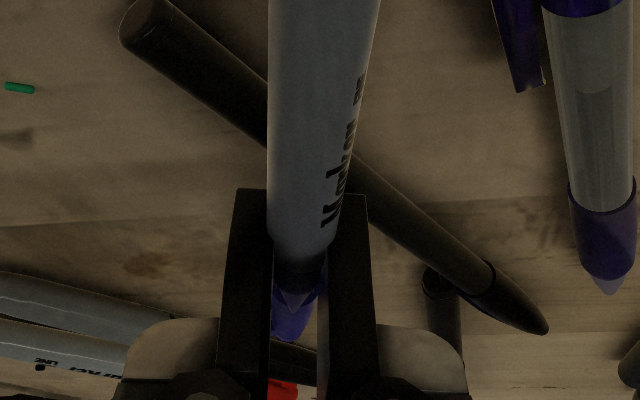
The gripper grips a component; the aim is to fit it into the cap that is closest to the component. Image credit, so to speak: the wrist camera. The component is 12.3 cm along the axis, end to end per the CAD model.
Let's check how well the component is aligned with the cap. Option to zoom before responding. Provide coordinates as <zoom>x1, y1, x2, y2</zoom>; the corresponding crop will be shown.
<zoom>180, 180, 400, 400</zoom>
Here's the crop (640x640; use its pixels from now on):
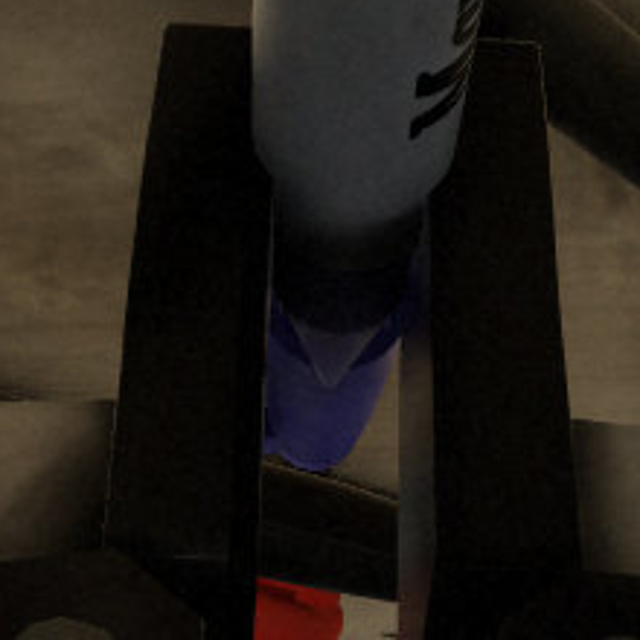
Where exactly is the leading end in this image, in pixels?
(329, 382)
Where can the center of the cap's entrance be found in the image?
(336, 297)
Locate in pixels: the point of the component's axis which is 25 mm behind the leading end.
(343, 234)
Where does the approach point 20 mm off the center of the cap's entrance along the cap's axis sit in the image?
(350, 218)
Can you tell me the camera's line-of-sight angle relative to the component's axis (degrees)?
21 degrees
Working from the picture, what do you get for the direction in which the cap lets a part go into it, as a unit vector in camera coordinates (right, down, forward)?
[-0.08, 0.39, 0.92]
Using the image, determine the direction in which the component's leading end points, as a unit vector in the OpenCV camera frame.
[-0.07, 0.50, 0.86]
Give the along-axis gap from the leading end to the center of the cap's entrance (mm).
12 mm
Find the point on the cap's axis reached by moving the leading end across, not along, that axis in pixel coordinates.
(344, 253)
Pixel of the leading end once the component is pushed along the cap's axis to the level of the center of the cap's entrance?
(322, 417)
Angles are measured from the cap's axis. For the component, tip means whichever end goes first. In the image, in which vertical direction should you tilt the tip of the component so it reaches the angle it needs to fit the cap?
Up
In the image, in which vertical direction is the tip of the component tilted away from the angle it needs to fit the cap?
Down
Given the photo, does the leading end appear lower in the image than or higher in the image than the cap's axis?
lower
